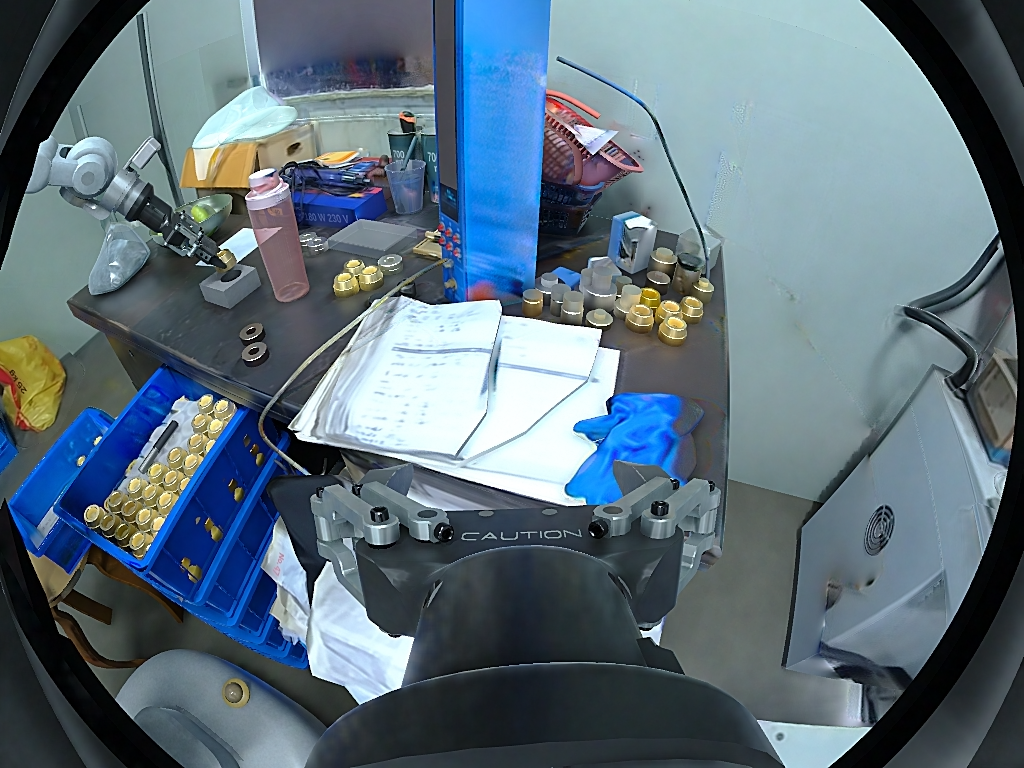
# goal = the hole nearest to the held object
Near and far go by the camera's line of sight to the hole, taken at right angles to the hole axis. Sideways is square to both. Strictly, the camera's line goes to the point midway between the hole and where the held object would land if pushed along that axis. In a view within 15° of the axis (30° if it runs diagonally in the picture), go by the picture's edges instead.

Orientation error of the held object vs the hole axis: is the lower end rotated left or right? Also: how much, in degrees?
9 deg right
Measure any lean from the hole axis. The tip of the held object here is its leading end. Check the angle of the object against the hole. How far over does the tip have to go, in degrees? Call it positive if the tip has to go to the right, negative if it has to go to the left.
-9°
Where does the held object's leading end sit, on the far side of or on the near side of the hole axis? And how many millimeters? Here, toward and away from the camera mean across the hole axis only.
Unclear from this view: probably between 13.0 mm to the near side and 6.0 mm to the far side. I'd look again from closer, or from another side.
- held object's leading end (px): [227, 266]
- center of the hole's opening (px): [231, 275]
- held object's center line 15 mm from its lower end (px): [223, 259]
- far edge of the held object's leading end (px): [226, 262]
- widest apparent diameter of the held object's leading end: 23 px
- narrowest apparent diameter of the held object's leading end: 7 px
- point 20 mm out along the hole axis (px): [227, 266]
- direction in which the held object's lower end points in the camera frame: [0.14, 0.67, 0.73]
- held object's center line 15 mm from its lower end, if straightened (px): [224, 259]
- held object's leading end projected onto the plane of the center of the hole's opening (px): [230, 275]
